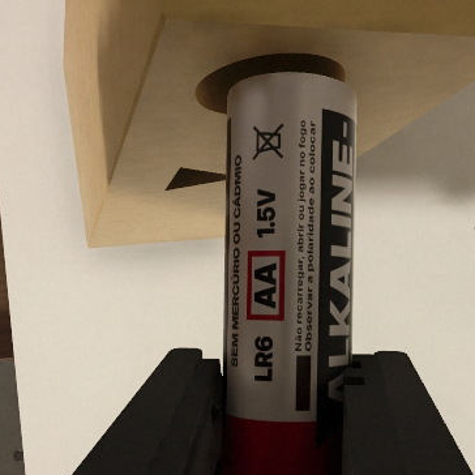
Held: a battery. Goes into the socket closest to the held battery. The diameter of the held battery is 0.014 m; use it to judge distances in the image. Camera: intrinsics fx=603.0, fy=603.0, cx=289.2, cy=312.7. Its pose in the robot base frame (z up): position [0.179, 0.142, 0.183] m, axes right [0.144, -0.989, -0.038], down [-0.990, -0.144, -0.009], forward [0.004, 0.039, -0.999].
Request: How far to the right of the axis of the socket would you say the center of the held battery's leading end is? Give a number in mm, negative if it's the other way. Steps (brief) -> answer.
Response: Leading end at (292, 93), socket at (270, 88)
Gap along the axis ≈ 3.2 mm
Pushed straight in, it lands at (288, 63)
Its miss has a component of 20.7 px to the right
Scale that way ≈ 8.78 px/mm
Offset = 20.7 / 8.78 = 2.4 mm
So: +2.4
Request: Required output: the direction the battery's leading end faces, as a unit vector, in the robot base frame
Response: [0.99, 0.13, 0.02]
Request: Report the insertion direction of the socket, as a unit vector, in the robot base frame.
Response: [0.96, 0.28, 0.00]
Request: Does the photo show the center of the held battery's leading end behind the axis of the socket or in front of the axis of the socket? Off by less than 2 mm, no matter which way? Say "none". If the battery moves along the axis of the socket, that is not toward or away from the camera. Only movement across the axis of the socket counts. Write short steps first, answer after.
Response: Leading end at (292, 93), socket at (270, 88)
Gap along the axis ≈ 3.2 mm
Pushed straight in, it lands at (288, 63)
Its miss has a component of 21.4 px toward the viewer
Scale that way ≈ 3.56 px/mm
Offset = 21.4 / 3.56 = 6.0 mm
So: In front
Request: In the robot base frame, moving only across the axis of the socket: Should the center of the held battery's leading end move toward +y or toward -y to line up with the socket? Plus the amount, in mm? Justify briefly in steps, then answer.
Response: Move to the right ≈ -2.4 mm, along [0.28, -0.96, 0.00]
Move away from the viewer ≈ 6.0 mm, along [0.00, 0.00, -1.00]
y: -2.4 × -0.96 + 6.0 × 0.0 = 2.3 mm
So: +y, 2.3 mm
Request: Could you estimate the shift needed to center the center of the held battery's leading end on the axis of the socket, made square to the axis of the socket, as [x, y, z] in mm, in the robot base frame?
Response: [-0.7, 2.3, -6.0]
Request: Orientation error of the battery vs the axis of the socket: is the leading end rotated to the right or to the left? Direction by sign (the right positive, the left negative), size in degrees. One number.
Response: +9
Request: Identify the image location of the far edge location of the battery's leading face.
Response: (294, 113)
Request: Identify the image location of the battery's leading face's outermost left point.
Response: (227, 92)
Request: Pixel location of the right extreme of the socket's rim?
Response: (345, 76)
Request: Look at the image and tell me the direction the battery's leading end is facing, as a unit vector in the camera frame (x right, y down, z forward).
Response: [0.02, -1.00, -0.01]
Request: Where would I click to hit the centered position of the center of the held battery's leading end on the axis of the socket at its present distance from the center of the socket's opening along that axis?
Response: (274, 114)
